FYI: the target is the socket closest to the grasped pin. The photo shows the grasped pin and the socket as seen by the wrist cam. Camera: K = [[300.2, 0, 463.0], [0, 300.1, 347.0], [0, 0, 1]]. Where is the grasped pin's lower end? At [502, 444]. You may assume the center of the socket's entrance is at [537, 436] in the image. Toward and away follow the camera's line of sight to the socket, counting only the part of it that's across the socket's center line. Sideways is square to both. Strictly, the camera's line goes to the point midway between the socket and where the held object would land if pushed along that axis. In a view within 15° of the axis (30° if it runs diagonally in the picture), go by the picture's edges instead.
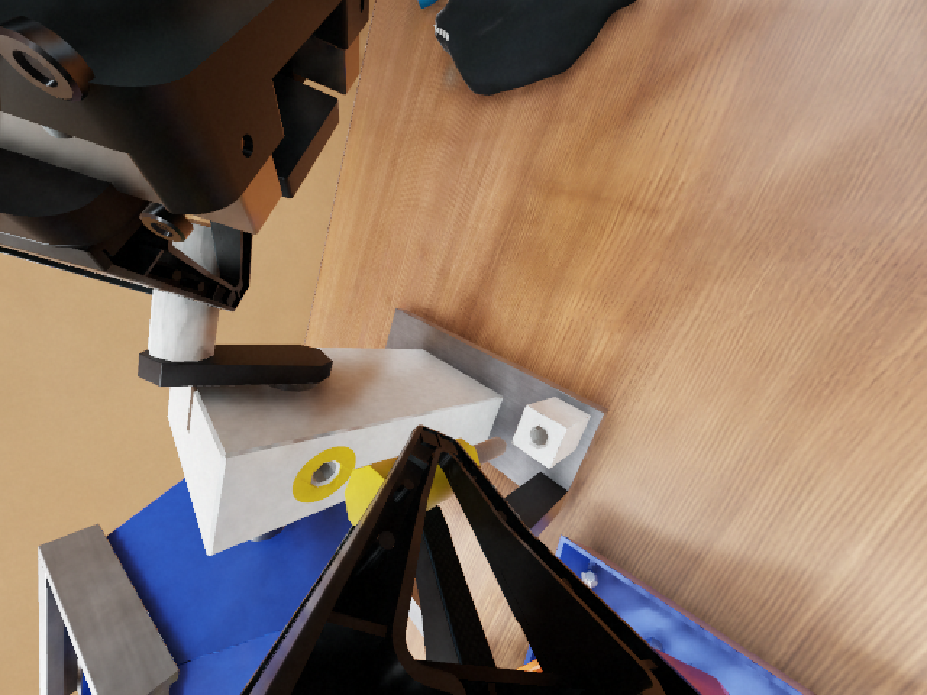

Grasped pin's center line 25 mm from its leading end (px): [475, 455]
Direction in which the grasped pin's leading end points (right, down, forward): [0.53, 0.10, 0.84]
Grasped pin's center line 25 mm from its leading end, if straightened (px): [469, 459]
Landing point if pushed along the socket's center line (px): [530, 431]

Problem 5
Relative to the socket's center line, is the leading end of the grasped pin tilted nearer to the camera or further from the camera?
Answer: Further

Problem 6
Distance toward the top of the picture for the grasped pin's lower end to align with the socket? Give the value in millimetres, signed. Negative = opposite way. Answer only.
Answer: -3.5

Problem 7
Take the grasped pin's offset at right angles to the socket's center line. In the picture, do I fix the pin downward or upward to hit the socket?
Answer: Fix it downward in the picture.

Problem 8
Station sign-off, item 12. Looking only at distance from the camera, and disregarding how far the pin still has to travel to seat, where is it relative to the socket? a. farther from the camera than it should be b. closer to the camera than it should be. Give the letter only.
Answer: a

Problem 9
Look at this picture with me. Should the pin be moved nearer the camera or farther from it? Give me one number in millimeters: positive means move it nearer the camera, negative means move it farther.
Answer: +2.8 mm
